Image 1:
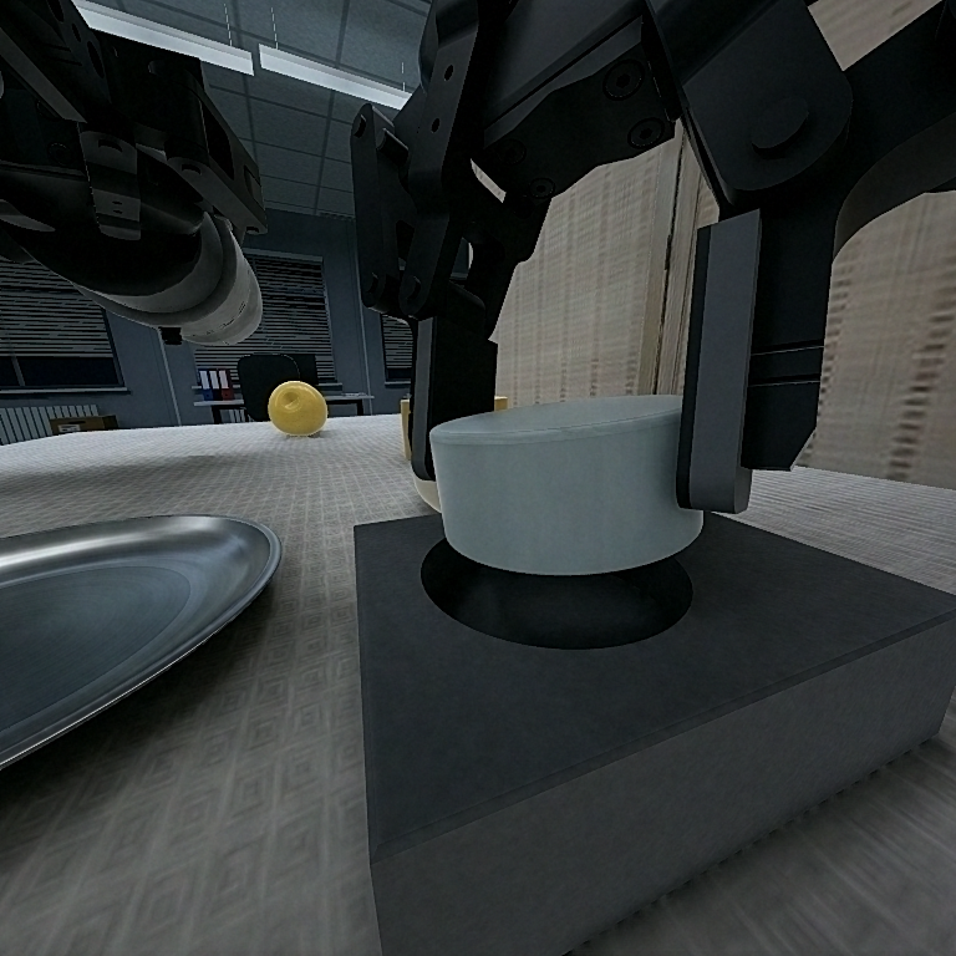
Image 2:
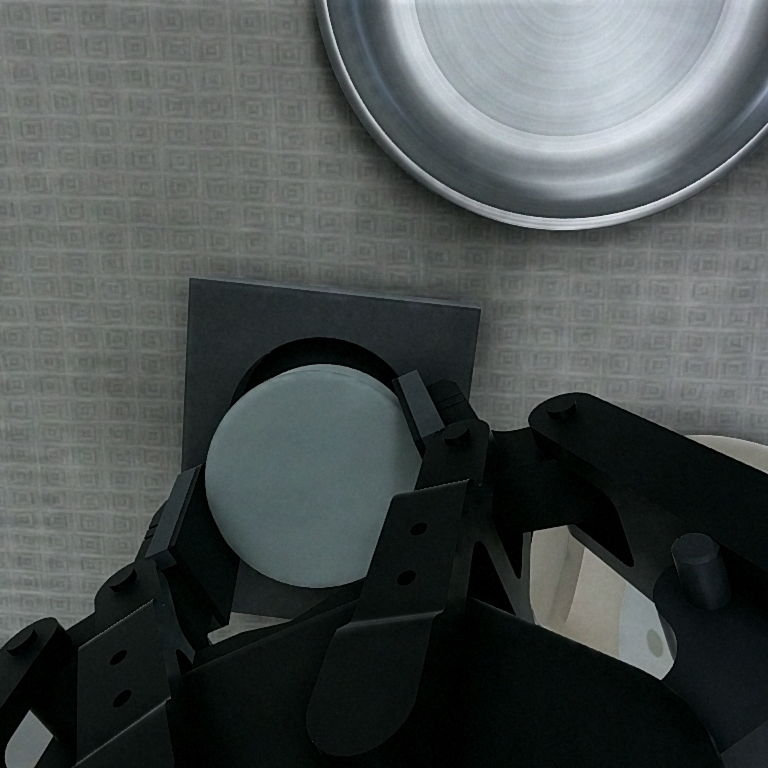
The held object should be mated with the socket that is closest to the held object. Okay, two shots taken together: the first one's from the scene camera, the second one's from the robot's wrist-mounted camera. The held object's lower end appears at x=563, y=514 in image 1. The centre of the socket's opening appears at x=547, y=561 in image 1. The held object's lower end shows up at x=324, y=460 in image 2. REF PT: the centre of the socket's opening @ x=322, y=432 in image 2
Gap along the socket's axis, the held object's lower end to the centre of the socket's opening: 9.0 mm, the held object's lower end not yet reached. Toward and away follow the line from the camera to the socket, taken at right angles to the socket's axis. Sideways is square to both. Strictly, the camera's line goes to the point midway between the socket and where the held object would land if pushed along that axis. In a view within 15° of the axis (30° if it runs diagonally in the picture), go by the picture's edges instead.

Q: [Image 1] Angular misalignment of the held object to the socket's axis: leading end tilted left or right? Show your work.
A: Leading end at x=563, y=514
20 mm back along its center line: x=556, y=422
If it were straight, that would be at x=566, y=421
The difference has a component of 10.1 px left
At about 5.04 px/mm, that's 10.1 / 5.04 = 2.0 mm
Its tail end leans asin(2.0 / 20) = 6° that way, so its leading end points right
Final answer: Right
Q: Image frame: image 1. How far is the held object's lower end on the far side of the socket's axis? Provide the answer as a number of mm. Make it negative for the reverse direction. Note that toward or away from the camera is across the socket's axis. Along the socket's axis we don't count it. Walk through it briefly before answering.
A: Image 1: leading end at x=563, y=514, socket at x=547, y=561
Image 2: leading end at x=324, y=460, socket at x=322, y=432
Let g be the gap along the axis, d the offset away from image 1's camera, and s the offset to the right in image 1
s ≈ 3.0 mm
In image 1 it looks 10.1 mm out along the axis: 0.89 g + 0.45 d - 0.01 s = 10.1
In image 2 it looks 4.2 mm across the axis (right is positive): 0.99 d - 0.15 s = 4.2
Solving: g = 9.0 mm, d = 4.7 mm
Final answer: 4.7
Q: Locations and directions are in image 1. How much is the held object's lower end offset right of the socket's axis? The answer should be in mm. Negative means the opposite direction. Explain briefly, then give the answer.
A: Leading end at x=563, y=514, socket at x=547, y=561
Gap along the axis ≈ 9.0 mm
Pushed straight in, it lands at x=561, y=552
Its miss has a component of 14.0 px right
Scale that way ≈ 4.7 px/mm
Offset = 14.0 / 4.7 = 3.0 mm
Final answer: 3.0
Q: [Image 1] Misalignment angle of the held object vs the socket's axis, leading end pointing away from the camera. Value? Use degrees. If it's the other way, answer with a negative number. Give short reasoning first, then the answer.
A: If it were straight, the held object would be seen about 70° from end-on
It's seen about 69° from end-on
Its tail end leans 70 - 69 = 1° towards the camera, so its leading end points away from the camera
Final answer: 1
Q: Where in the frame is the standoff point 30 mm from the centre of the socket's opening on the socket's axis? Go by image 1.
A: x=550, y=418
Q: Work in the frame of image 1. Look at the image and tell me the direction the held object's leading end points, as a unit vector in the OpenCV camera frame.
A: [0.13, 0.96, 0.25]
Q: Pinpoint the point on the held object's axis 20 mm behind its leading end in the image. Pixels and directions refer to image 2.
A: x=316, y=479
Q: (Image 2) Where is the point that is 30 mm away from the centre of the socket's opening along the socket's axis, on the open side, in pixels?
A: x=303, y=467
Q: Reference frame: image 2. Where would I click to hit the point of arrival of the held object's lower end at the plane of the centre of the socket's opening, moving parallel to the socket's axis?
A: x=329, y=451
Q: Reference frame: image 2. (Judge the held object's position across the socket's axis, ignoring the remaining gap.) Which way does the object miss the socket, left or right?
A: right
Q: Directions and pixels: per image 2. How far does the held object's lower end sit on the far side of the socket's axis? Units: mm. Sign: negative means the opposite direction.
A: 3.8
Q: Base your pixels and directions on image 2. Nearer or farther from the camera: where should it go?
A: nearer
